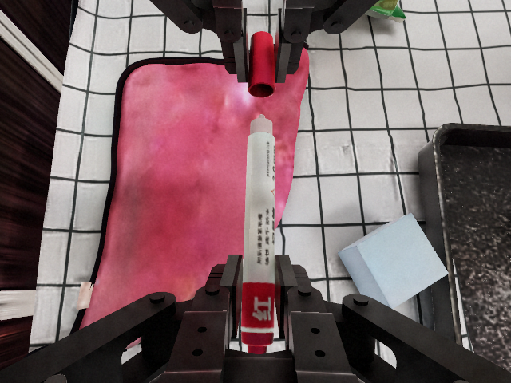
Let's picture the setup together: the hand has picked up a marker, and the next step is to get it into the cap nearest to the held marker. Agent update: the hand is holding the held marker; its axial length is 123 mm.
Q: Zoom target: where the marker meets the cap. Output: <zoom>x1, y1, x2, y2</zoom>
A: <zoom>200, 60, 330, 190</zoom>
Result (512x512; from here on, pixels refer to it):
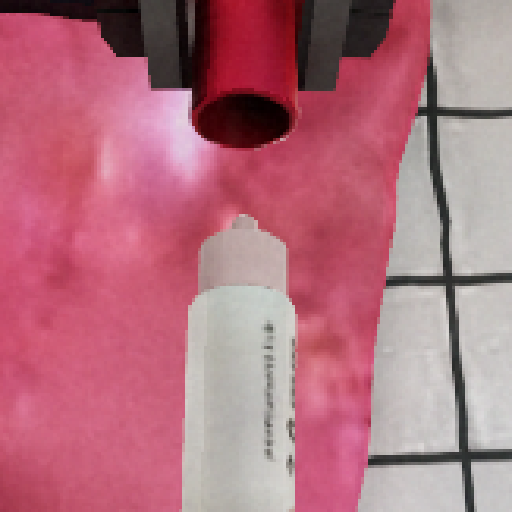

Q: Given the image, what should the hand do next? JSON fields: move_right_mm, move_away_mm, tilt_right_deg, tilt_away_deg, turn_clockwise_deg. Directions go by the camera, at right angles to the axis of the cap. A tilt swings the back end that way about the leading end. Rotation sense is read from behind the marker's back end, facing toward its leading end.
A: {"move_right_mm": 0.0, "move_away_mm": 1.7, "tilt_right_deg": 1, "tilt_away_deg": 4, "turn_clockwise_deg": 0}

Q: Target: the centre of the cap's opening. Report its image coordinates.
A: (244, 121)

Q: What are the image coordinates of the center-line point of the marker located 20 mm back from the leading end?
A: (241, 339)

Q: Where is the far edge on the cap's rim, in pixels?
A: (244, 147)

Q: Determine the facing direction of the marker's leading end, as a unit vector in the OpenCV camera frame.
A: [0.02, -0.94, 0.33]

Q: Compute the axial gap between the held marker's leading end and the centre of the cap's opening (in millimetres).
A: 16.6 mm

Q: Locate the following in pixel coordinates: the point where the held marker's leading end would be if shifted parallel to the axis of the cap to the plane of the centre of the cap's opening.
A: (244, 115)
